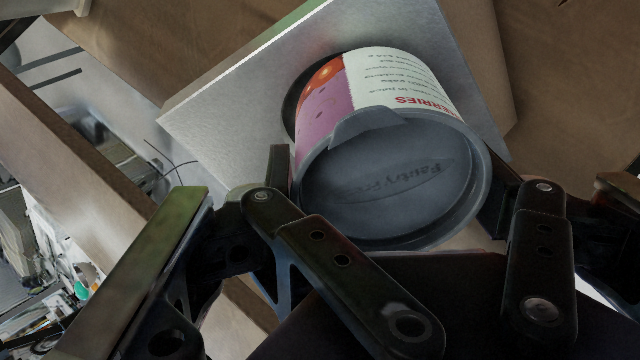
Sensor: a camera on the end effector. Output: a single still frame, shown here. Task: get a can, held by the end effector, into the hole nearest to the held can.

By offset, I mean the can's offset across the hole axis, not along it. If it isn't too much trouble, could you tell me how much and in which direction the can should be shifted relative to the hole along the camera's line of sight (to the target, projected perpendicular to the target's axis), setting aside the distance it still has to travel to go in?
4.5 mm away from the camera
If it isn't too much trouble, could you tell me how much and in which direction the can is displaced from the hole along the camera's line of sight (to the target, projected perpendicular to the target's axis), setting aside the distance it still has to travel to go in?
4.5 mm toward the camera
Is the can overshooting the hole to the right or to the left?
right
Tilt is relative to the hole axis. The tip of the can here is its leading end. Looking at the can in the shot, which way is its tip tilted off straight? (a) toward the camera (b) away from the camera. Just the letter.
a
